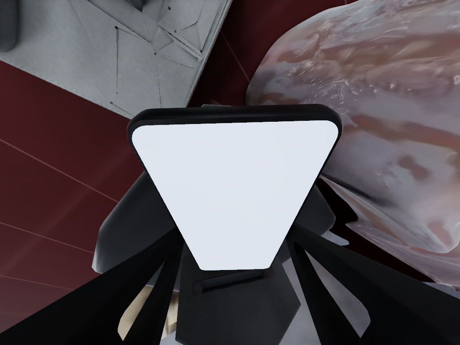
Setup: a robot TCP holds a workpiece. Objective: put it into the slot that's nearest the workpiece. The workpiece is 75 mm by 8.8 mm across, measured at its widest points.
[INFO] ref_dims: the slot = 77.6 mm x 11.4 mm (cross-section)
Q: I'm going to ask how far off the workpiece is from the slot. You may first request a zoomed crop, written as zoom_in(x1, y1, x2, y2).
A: zoom_in(110, 65, 390, 345)
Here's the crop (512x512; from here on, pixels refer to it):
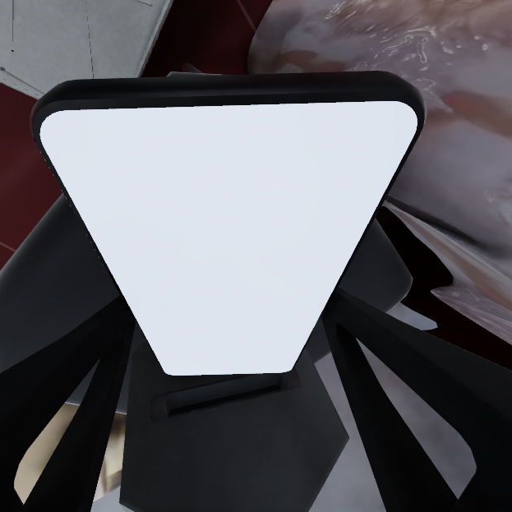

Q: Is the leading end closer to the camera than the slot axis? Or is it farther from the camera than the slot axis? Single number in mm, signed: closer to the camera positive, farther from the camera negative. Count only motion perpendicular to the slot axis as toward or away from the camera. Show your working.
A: Leading end at (228, 367), slot at (227, 391)
Gap along the axis ≈ 23.0 mm
Pushed straight in, it lands at (227, 386)
Its miss has a component of 4.3 px farther from the camera
Scale that way ≈ 1.8 px/mm
Offset = 4.3 / 1.8 = 2.4 mm
Answer: -2.4

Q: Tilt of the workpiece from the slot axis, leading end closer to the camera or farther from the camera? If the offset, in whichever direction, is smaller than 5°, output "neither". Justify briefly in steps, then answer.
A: If it were straight, the workpiece would be seen about 27° from end-on
It's seen about 15° from end-on
Its rear end leans 27 - 15 = 12° closer to the camera, so its leading end points farther from the camera
Answer: farther

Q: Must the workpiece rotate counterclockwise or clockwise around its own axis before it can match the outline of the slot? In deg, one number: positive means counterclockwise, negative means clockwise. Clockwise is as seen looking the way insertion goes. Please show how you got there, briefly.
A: Across its leading end, its midline runs from (172, 368) to (283, 365)
Matched to the slot, that would run from (172, 380) to (280, 354)
So it's rolled about 10° clockwise
Answer: 10

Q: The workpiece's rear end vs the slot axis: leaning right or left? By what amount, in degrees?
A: 0°
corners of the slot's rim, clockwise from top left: (164, 395), (282, 368), (289, 387), (164, 417)
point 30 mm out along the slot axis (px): (228, 364)
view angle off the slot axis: 24°
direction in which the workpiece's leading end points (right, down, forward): [0.02, 0.74, 0.67]
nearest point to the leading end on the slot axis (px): (228, 371)
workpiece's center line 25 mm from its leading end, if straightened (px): (228, 342)
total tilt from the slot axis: 12°
